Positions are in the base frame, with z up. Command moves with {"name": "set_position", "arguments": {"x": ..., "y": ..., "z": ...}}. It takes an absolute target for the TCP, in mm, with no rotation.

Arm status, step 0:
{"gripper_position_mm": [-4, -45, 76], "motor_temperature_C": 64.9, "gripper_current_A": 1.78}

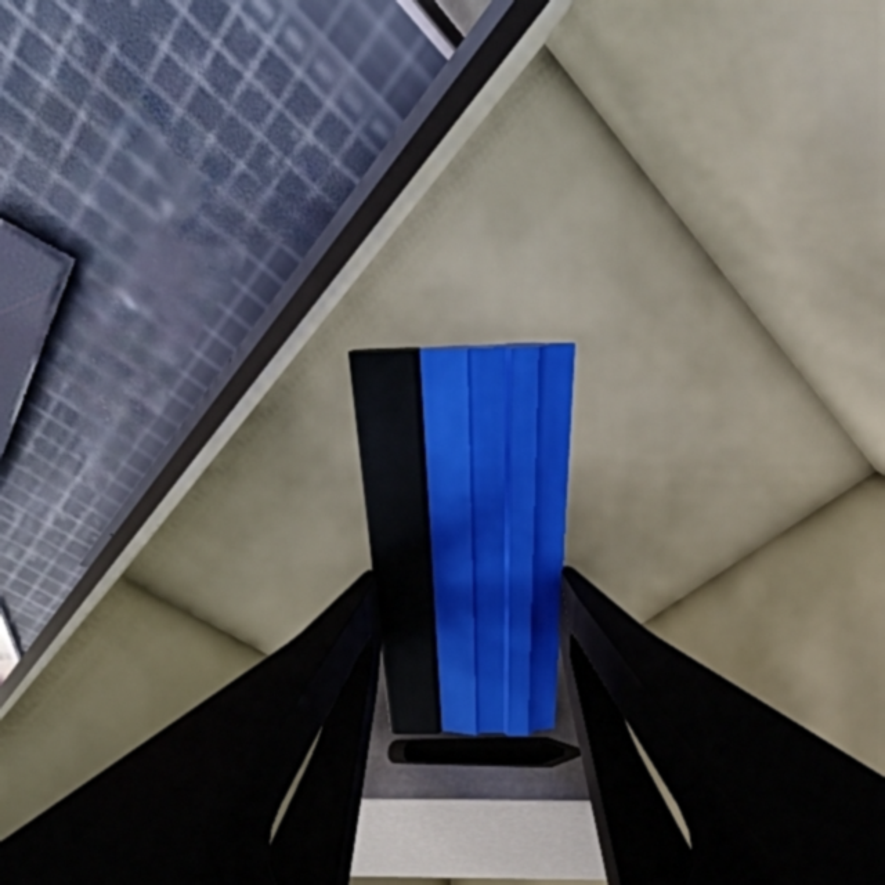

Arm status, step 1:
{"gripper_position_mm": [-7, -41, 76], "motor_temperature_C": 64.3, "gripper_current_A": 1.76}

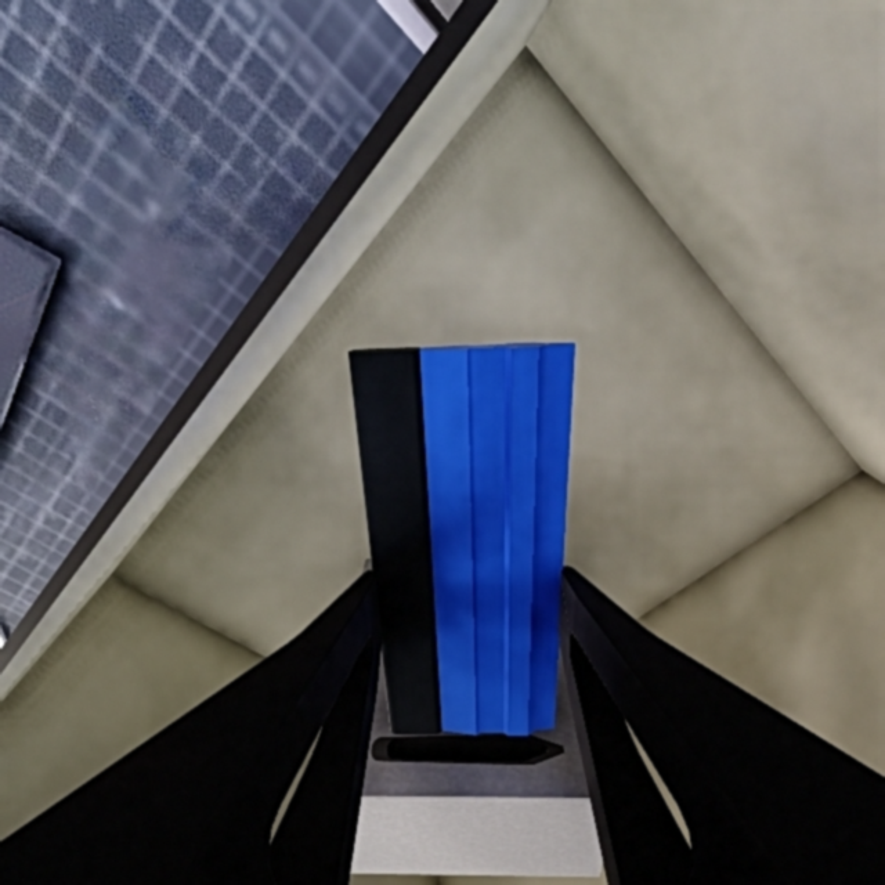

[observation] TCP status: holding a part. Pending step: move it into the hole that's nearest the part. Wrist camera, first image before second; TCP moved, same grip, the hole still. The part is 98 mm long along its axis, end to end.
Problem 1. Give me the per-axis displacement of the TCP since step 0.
[-3, 4, 0]
